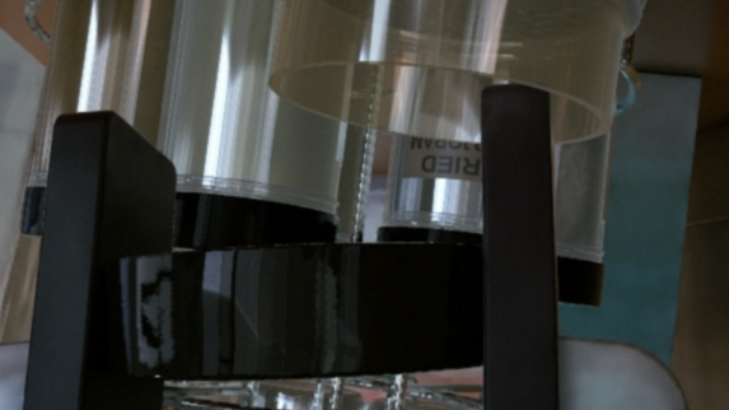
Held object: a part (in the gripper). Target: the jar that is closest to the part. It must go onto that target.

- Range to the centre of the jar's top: 11.2 cm
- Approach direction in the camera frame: [0.15, -0.99, 0.07]
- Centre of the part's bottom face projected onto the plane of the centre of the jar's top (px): [329, 96]
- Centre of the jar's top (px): [436, 109]
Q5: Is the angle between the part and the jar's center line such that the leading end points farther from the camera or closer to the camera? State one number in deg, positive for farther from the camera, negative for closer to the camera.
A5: 1
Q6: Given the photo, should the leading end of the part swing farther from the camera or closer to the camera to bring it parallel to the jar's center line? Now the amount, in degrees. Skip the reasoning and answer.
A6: 1° closer
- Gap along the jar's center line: 19 mm
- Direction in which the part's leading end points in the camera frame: [-0.04, -0.99, 0.09]
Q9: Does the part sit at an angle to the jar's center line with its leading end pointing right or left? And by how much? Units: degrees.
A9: 11° left
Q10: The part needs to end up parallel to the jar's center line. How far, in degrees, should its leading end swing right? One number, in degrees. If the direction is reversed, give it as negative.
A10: 11
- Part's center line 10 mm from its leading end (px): [307, 344]
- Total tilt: 11°
